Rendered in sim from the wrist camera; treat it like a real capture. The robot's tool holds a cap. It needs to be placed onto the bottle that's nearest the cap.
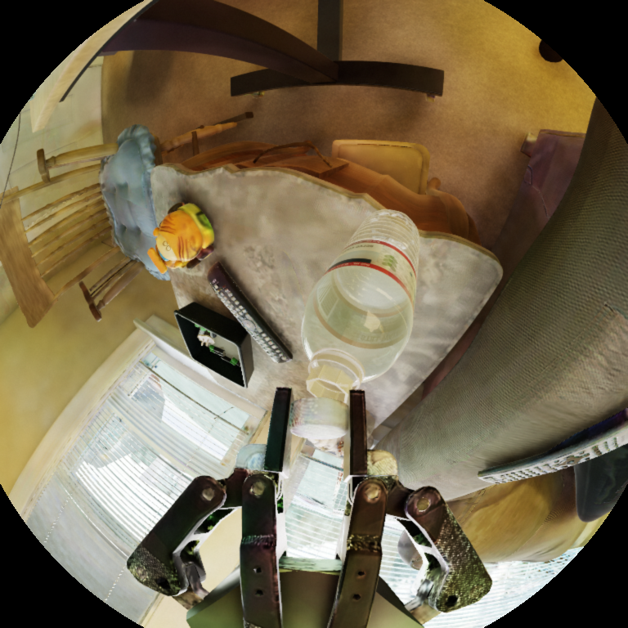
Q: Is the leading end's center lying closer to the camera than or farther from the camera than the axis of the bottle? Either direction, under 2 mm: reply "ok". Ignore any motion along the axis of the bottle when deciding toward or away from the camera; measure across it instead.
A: ok
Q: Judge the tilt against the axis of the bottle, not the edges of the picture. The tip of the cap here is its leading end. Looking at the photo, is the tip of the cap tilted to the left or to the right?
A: To the left.
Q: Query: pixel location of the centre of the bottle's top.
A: (326, 392)
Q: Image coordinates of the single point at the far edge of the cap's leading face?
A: (314, 419)
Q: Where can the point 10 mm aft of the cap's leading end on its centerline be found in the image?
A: (318, 430)
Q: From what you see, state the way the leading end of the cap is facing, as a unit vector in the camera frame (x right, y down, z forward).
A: [0.05, -0.71, 0.70]
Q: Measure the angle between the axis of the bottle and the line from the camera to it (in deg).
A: 62°
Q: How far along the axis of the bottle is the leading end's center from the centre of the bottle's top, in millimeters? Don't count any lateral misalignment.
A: 9.0 mm
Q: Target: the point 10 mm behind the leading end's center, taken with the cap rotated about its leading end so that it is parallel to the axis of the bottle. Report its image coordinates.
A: (310, 428)
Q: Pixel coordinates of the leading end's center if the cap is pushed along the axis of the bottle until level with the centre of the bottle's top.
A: (326, 393)
